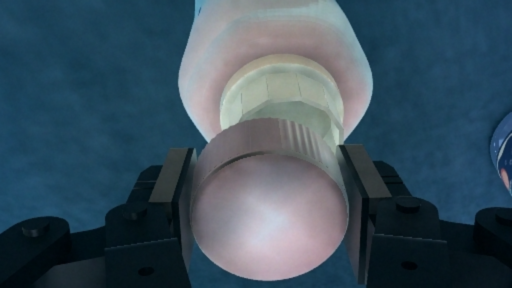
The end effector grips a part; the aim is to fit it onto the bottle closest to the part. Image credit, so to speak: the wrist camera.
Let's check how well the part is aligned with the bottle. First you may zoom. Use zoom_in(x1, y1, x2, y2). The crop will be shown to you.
zoom_in(110, 38, 360, 288)
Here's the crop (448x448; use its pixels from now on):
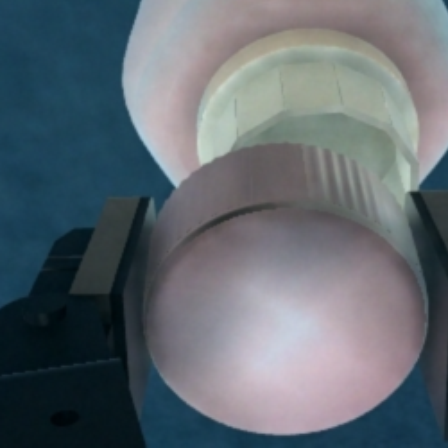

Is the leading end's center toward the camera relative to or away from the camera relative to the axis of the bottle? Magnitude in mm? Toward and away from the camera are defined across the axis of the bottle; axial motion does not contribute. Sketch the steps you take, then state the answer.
Leading end at (280, 259), bottle at (317, 194)
Gap along the axis ≈ 15.2 mm
Pushed straight on, it lands at (274, 201)
Its miss has a component of 1.1 px away from the camera
Scale that way ≈ 4.95 px/mm
Offset = 1.1 / 4.95 = 0.2 mm
Final answer: Away, 0.2 mm

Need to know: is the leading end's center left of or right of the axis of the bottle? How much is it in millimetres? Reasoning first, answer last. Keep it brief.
Leading end at (280, 259), bottle at (317, 194)
Gap along the axis ≈ 15.2 mm
Pushed straight on, it lands at (274, 201)
Its miss has a component of 43.1 px left
Scale that way ≈ 6.1 px/mm
Offset = 43.1 / 6.1 = 7.1 mm
Final answer: Left, 7.1 mm

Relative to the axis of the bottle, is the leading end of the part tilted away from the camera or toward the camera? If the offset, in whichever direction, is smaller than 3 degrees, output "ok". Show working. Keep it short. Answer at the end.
Leading end at (280, 259)
10 mm back along its center line: (283, 297)
If it were straight, that would be at (285, 303)
The difference has a component of 5.9 px toward the camera
At about 5.26 px/mm, that's 5.9 / 5.26 = 1.1 mm
Its back end leans asin(1.1 / 10) = 6° that way, so its leading end points away from the camera
Final answer: Away
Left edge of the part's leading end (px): (150, 275)
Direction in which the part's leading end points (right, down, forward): [-0.02, -0.48, 0.88]
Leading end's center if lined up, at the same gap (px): (326, 252)
